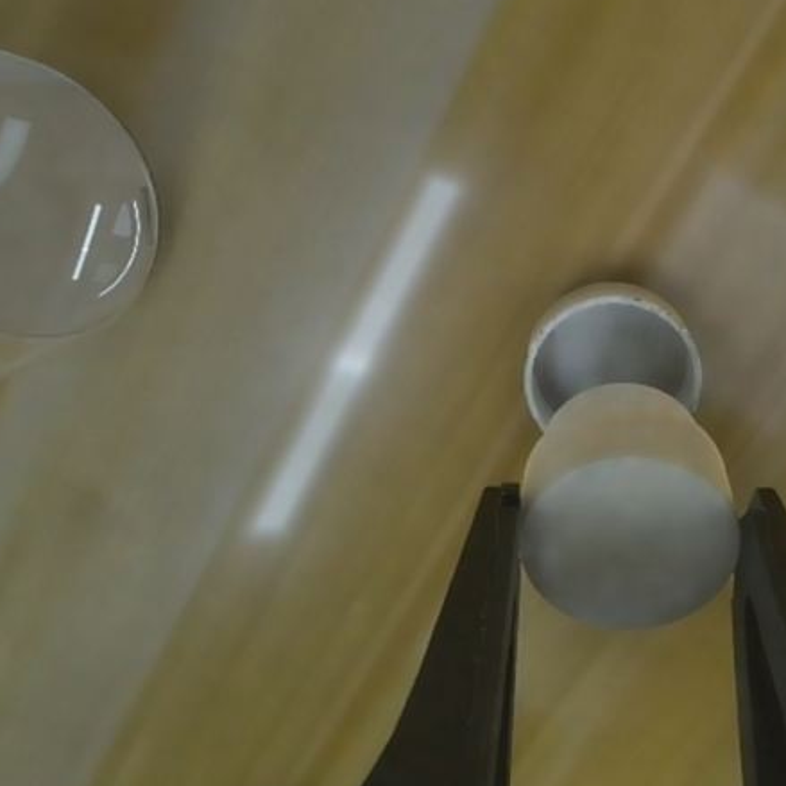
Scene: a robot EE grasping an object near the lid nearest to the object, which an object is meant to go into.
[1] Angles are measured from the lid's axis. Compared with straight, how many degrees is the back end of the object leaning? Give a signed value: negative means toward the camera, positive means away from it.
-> +8°
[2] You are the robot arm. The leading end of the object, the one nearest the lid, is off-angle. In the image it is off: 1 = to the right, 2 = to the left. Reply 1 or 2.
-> 1
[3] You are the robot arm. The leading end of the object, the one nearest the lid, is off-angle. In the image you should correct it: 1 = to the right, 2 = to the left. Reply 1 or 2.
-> 2
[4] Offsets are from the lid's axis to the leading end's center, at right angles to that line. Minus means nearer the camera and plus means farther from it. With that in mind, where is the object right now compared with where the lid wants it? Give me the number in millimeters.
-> +10.0 mm
